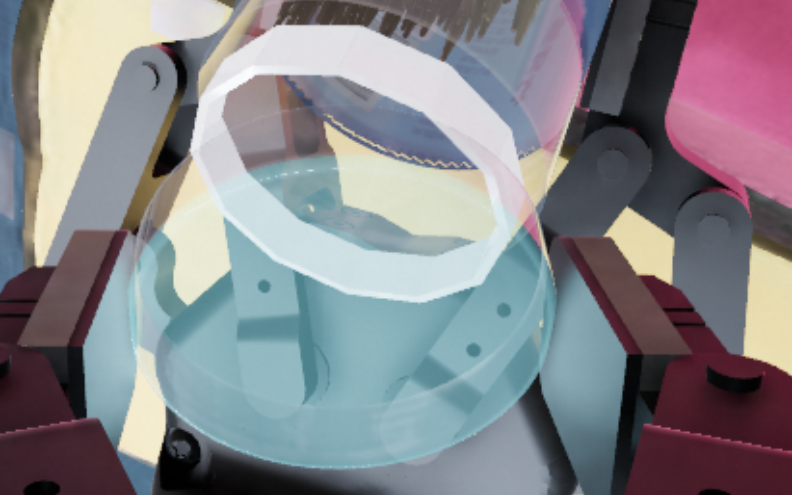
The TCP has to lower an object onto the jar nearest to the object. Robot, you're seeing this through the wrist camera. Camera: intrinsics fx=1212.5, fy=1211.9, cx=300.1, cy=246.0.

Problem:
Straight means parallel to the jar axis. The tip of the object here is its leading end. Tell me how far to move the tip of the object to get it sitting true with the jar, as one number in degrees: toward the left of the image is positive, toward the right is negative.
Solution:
-17.3°
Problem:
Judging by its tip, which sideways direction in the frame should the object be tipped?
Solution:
Right
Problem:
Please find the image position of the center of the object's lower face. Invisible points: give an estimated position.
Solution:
(339, 271)
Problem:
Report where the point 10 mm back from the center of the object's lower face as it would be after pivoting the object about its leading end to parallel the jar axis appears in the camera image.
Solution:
(311, 329)
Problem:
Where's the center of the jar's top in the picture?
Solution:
(343, 193)
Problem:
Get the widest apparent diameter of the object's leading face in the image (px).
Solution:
410
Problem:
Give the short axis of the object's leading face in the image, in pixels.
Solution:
305
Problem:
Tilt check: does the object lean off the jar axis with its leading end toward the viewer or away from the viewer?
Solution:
Away
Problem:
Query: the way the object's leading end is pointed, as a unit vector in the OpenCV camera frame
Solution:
[0.01, -0.65, 0.76]
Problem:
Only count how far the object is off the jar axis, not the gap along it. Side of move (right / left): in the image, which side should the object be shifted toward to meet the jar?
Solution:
Left
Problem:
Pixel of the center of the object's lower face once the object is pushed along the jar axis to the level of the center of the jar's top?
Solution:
(374, 197)
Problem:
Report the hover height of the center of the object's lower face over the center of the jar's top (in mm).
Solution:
14.0
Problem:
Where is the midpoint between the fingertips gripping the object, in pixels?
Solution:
(341, 313)
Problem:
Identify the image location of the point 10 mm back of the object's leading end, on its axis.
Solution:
(340, 323)
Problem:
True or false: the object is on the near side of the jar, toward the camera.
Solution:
True
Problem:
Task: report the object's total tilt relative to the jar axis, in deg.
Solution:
24.3
